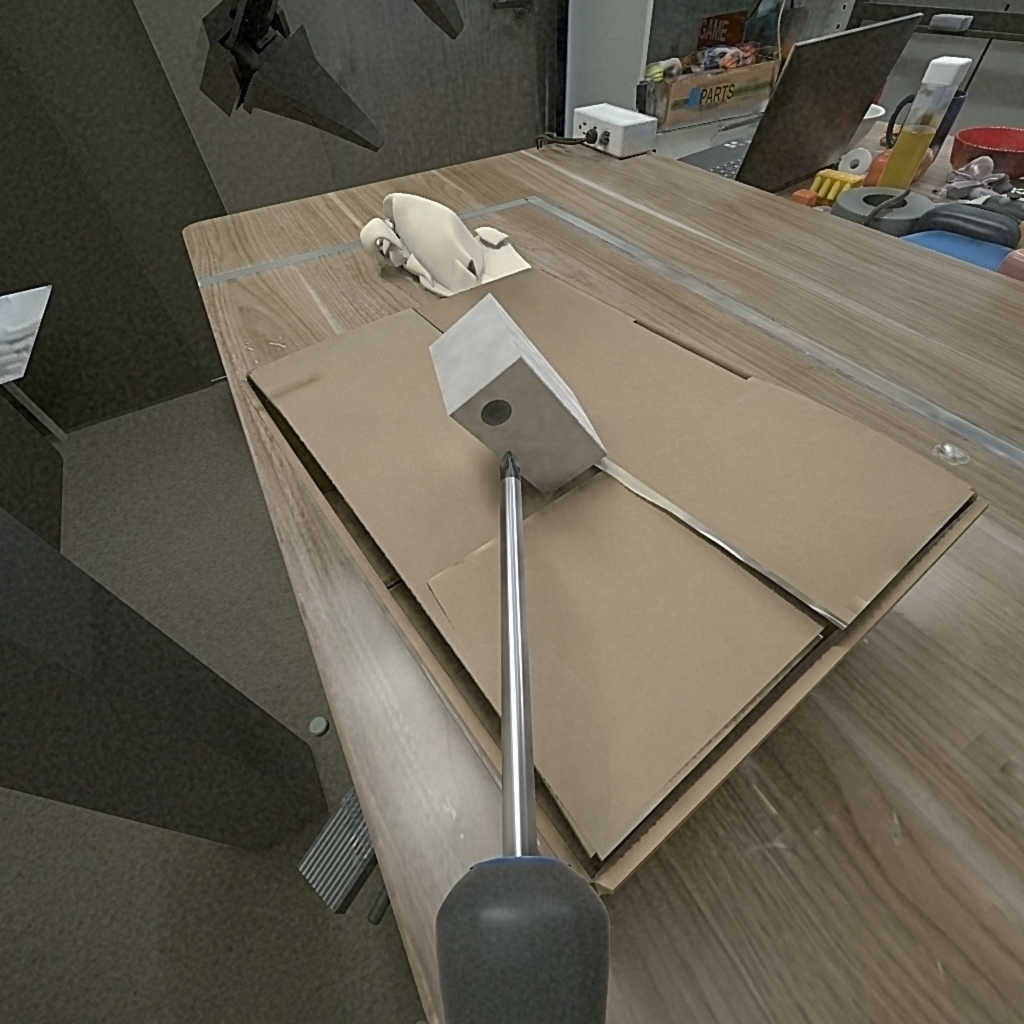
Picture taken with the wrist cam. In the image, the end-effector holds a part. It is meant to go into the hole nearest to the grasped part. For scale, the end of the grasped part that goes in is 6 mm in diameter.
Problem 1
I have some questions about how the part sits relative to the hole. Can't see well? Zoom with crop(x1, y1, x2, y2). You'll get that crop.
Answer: crop(420, 380, 560, 520)
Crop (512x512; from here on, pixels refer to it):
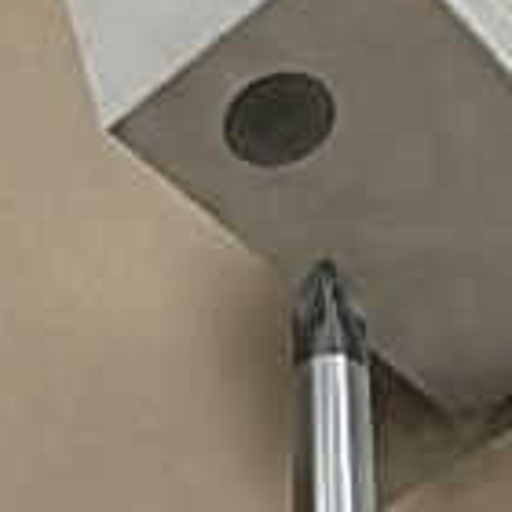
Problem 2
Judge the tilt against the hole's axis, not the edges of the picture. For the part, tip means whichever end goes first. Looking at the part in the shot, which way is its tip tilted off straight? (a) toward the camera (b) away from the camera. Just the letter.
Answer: b
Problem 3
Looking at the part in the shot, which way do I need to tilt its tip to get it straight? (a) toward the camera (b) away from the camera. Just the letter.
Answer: a
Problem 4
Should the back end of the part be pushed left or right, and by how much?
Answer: Right, 13°
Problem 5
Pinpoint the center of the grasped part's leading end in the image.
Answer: [327, 261]
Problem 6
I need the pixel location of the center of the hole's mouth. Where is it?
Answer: [279, 120]
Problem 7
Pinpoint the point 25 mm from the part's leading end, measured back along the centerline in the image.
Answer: [332, 488]
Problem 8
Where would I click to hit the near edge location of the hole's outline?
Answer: [262, 76]
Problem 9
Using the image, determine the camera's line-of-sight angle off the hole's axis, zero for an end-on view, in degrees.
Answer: 40 deg
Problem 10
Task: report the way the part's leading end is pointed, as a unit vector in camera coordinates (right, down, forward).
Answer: [-0.02, -0.75, 0.66]
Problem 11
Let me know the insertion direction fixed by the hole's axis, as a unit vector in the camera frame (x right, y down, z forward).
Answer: [-0.25, -0.73, 0.63]
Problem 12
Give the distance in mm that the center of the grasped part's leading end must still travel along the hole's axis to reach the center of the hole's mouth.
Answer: 19.7 mm
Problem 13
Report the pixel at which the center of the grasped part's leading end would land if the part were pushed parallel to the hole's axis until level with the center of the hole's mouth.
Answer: [272, 117]
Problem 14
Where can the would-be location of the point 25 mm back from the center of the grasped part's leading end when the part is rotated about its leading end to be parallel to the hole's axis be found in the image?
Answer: [411, 482]
